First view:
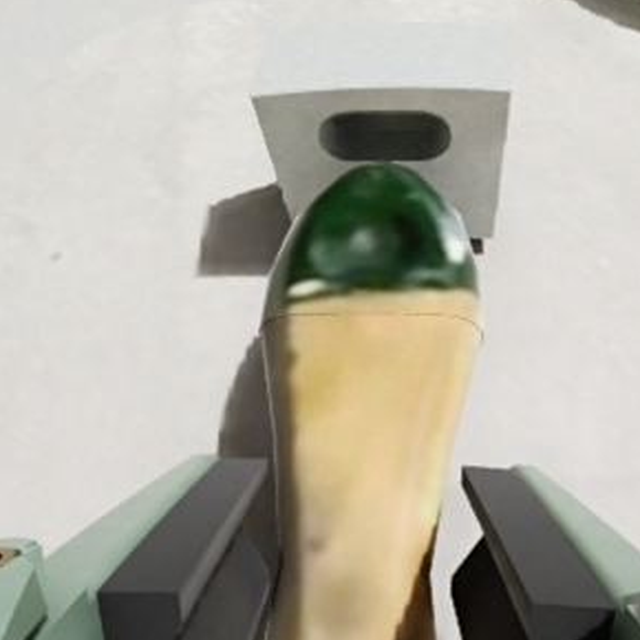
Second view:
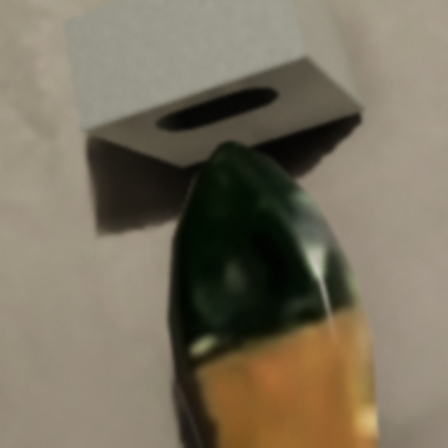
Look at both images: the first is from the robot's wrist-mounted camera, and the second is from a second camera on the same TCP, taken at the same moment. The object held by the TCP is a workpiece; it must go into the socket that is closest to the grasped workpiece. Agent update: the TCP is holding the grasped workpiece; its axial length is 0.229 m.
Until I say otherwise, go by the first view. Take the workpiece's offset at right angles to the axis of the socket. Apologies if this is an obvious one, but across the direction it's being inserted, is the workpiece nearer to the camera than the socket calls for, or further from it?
further
